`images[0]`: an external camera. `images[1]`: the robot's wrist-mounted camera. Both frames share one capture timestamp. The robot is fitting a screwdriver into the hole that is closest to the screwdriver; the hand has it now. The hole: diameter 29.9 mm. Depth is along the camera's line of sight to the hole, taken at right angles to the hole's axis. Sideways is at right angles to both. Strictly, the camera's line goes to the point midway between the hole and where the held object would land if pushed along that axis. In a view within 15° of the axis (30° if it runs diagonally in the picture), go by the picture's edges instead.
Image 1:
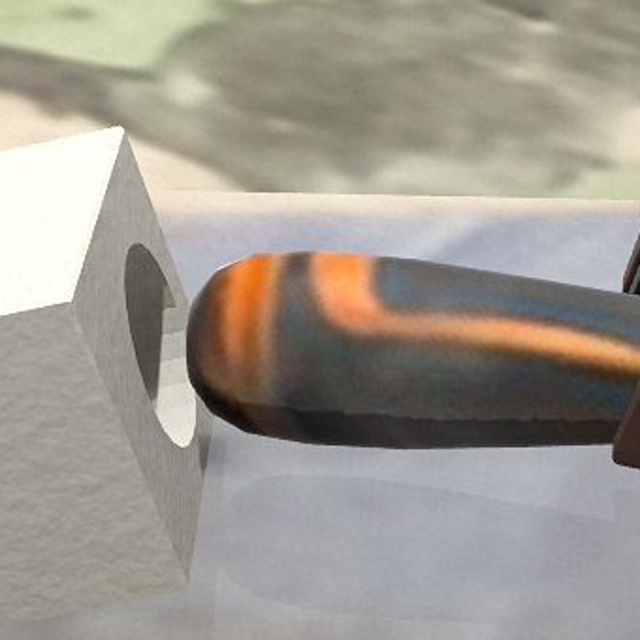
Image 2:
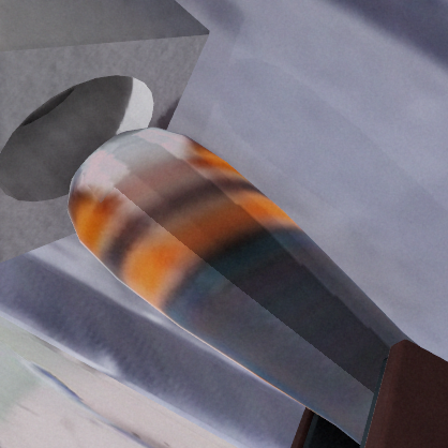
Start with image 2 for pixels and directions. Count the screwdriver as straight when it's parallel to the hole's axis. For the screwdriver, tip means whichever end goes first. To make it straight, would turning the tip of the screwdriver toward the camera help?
No
